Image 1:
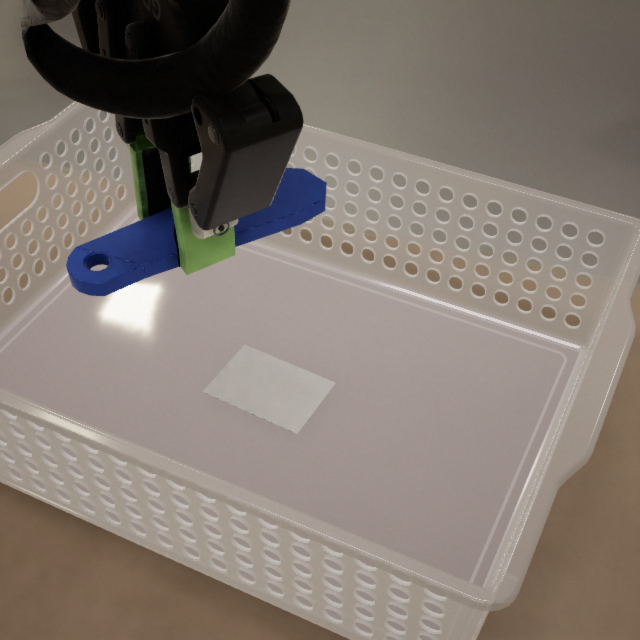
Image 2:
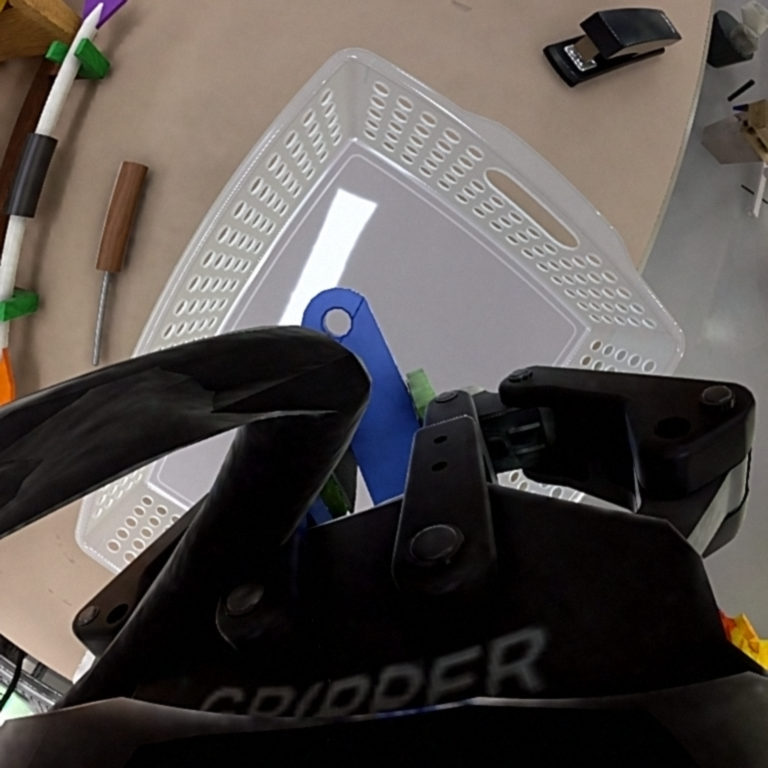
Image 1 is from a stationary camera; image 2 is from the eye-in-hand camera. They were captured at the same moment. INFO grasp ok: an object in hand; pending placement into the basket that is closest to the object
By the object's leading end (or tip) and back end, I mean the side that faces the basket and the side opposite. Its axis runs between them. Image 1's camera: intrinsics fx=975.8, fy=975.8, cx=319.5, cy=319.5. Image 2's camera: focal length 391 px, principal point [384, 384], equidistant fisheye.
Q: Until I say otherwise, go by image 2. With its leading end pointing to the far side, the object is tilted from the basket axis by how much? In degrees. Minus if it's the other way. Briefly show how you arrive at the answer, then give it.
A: If it were straight, the object would be seen about 23° from end-on
It's seen about 21° from end-on
Its back end leans 23 - 21 = 2° to the near side, so its leading end points to the far side
=> 2
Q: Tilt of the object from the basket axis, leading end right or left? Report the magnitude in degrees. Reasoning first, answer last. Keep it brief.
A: Leading end at [382, 433]
10 mm back along its center line: [382, 444]
If it were straight, that would be at [384, 444]
The difference has a component of 2.2 px left
At about 2.85 px/mm, that's 2.2 / 2.85 = 0.8 mm
Its back end leans asin(0.8 / 10) = 5° that way, so its leading end points right
=> 5° right
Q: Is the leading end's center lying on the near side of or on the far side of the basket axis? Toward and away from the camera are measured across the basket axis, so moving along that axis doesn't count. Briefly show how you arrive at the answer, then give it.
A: Image 2: leading end at [382, 433], basket at [359, 468]
Image 1: leading end at [203, 237], basket at [255, 266]
Let g be the gap along the axis, d the offset away from image 2's camera, and s the offset to the right in image 2
s ≈ 10.7 mm
In image 2 it looks -12.7 mm out along the axis: 0.46 g + 0.88 d - 0.06 s = -12.7
In image 1 it looks 12.6 mm out along the axis: 0.77 g + 0.12 d + 0.63 s = 12.6
Solving: g = 10.6 mm, d = -19.2 mm
=> Near side
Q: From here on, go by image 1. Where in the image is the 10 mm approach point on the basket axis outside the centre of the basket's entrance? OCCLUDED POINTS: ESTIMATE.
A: [254, 247]
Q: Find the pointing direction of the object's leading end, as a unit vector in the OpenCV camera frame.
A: [-0.01, 0.67, 0.74]
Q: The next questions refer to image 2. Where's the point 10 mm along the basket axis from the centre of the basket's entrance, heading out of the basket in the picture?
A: [359, 480]
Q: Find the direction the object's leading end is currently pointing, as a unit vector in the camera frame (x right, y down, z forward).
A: [0.00, -0.24, 0.97]
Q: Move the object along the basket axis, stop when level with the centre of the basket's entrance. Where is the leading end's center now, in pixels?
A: [380, 423]
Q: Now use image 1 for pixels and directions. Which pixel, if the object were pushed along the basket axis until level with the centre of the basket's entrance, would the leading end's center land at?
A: [205, 257]
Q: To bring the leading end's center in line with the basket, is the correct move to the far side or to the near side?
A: Near side
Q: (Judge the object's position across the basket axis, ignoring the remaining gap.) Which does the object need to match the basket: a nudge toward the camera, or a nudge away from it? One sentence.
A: It needs a nudge toward the camera.
